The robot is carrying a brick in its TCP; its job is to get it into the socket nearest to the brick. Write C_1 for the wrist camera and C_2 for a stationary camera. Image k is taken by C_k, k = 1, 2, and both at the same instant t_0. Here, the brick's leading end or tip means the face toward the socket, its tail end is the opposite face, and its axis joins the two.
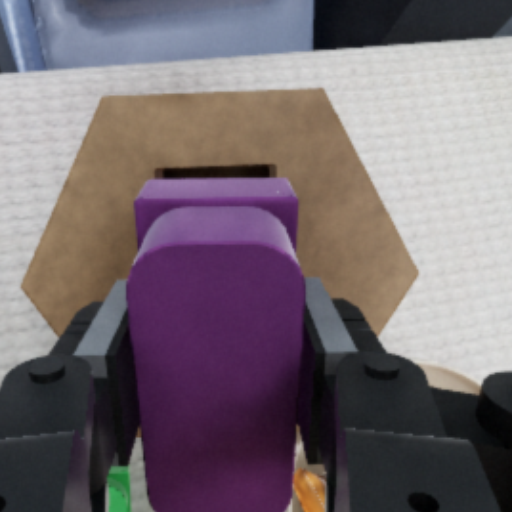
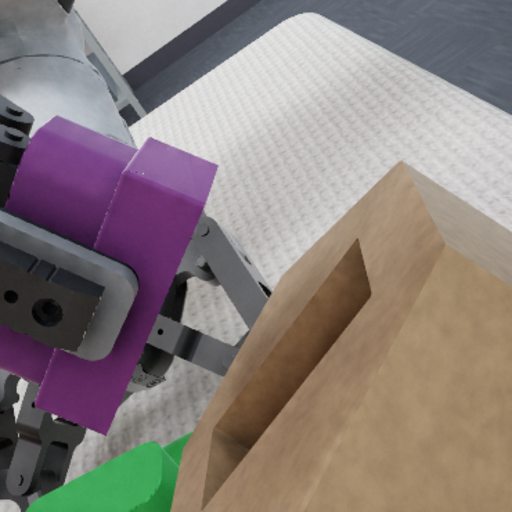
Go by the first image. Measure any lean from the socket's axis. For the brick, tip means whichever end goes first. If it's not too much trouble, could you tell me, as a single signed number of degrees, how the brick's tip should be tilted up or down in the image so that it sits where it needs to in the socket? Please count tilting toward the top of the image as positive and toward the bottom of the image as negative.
-10°
